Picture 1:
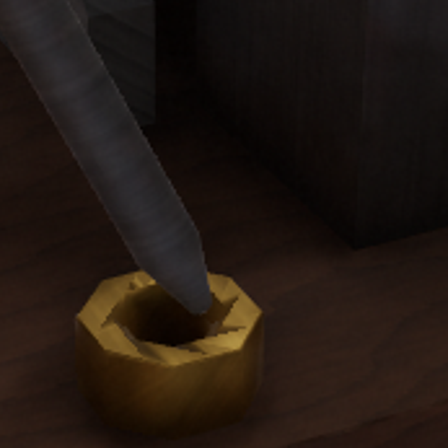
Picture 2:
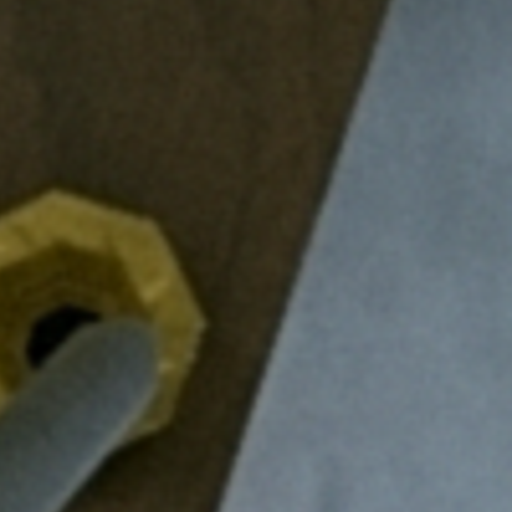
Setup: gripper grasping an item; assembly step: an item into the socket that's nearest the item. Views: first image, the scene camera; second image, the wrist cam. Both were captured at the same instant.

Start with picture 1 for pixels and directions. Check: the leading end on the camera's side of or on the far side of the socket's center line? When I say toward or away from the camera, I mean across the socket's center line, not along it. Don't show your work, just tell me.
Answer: camera's side
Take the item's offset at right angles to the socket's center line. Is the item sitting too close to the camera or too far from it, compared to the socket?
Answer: Too close
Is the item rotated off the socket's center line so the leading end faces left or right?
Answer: right
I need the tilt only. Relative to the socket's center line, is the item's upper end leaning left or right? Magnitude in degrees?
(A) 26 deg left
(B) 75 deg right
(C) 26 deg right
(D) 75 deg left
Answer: A
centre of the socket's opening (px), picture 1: x=169, y=313
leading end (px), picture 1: x=202, y=308
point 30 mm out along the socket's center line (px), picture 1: x=168, y=13
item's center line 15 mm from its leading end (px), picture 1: x=127, y=178
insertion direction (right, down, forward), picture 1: [0.05, 0.85, 0.52]
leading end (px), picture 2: x=141, y=334
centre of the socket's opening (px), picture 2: x=63, y=328
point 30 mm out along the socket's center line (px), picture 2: x=60, y=315
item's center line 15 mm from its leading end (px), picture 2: x=69, y=414
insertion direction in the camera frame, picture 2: [0.09, 0.05, 1.00]
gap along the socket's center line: 2.9 mm
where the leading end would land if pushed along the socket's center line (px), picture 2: x=140, y=335
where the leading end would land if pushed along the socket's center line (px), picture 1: x=202, y=336
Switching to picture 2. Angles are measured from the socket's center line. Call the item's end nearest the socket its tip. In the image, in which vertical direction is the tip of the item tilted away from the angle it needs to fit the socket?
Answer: Up
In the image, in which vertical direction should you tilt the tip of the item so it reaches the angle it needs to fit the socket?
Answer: Down
